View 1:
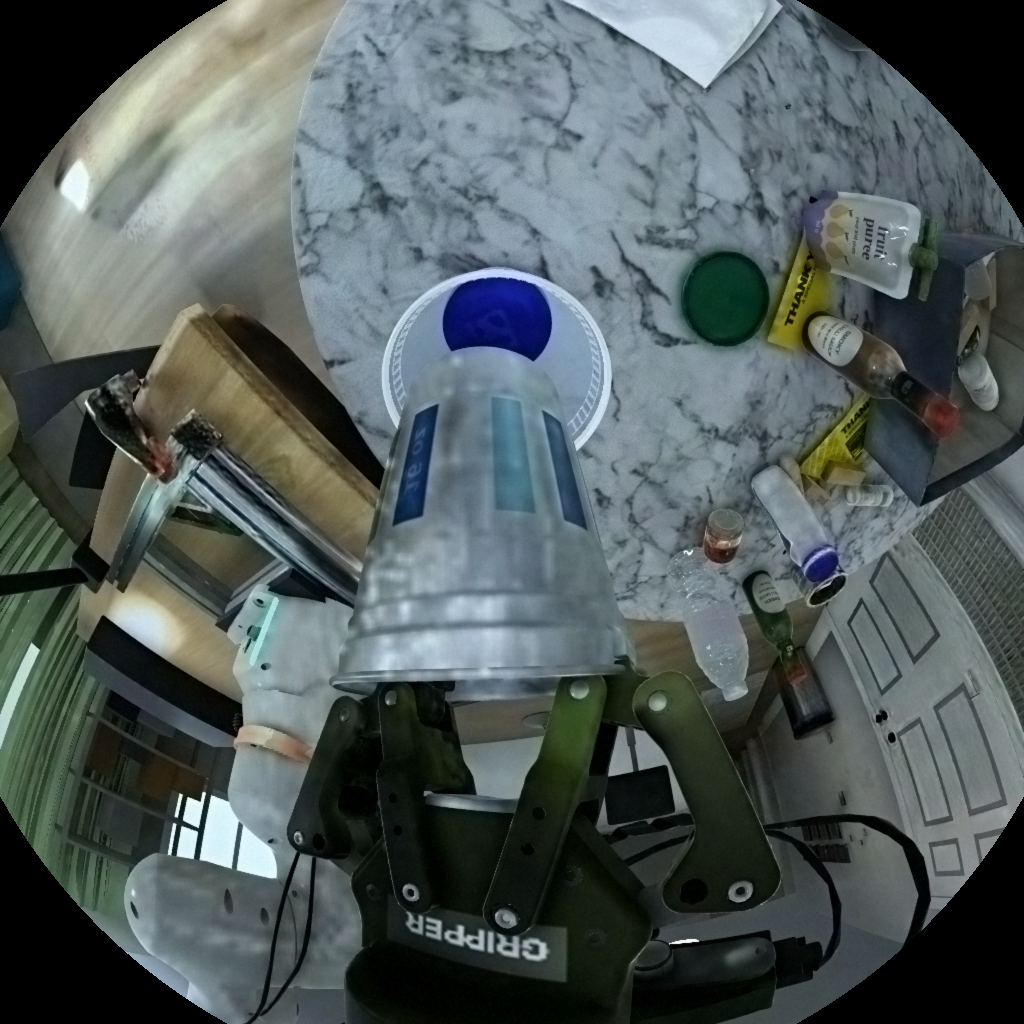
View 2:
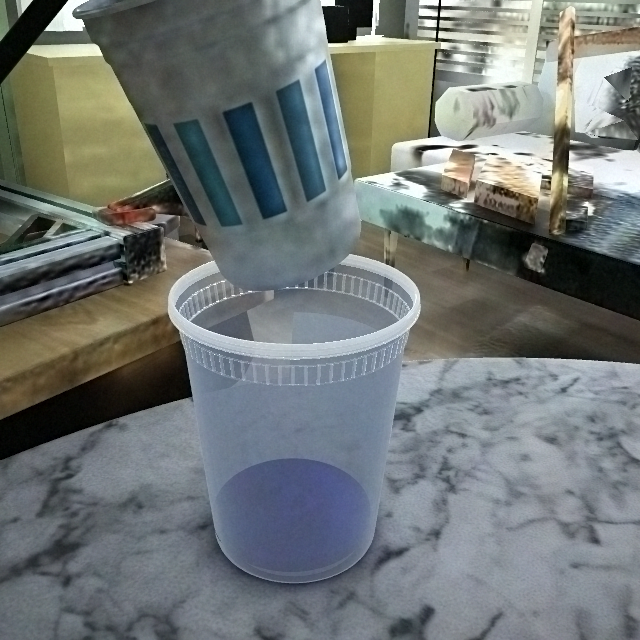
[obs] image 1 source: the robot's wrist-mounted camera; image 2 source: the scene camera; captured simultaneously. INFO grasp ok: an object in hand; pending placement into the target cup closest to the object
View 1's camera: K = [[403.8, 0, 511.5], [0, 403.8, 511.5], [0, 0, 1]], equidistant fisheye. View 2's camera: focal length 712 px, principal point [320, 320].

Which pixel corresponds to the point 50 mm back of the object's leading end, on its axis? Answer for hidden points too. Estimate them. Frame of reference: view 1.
[483, 492]
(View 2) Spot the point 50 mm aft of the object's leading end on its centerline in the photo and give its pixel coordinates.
[258, 152]
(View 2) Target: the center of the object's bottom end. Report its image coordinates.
[292, 253]
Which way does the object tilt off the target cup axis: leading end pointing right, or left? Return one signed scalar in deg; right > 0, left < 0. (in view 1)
-2.6
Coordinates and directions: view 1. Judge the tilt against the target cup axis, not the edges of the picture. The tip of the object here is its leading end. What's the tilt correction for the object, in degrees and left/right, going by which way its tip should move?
2.6° right
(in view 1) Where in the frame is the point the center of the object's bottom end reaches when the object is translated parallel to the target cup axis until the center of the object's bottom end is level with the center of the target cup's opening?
[484, 387]
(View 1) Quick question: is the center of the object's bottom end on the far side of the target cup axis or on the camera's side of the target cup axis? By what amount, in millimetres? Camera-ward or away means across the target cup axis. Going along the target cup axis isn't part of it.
0 mm
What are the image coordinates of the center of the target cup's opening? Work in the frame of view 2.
[294, 290]
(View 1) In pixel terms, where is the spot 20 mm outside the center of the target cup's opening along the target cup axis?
[496, 405]
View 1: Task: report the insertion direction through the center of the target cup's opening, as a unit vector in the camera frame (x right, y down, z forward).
[-0.03, -0.66, 0.75]
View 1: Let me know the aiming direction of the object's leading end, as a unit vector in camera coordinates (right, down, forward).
[-0.05, -0.86, 0.50]
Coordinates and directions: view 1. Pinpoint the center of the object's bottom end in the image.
[483, 401]
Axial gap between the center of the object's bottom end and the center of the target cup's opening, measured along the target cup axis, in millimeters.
16 mm
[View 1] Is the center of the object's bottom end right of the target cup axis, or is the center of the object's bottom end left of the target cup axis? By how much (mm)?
Left, 6 mm
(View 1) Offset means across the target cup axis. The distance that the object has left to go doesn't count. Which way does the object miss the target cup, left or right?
left
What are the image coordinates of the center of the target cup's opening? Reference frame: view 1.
[496, 388]
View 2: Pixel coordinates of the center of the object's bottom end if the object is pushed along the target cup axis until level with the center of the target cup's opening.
[292, 285]
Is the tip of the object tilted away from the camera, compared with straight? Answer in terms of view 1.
No
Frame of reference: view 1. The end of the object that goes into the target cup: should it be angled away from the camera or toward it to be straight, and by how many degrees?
Away from the camera, 18.2°
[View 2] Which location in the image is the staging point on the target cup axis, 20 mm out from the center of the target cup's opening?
[294, 249]
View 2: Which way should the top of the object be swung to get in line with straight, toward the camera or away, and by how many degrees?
Away from the camera, 6.8°
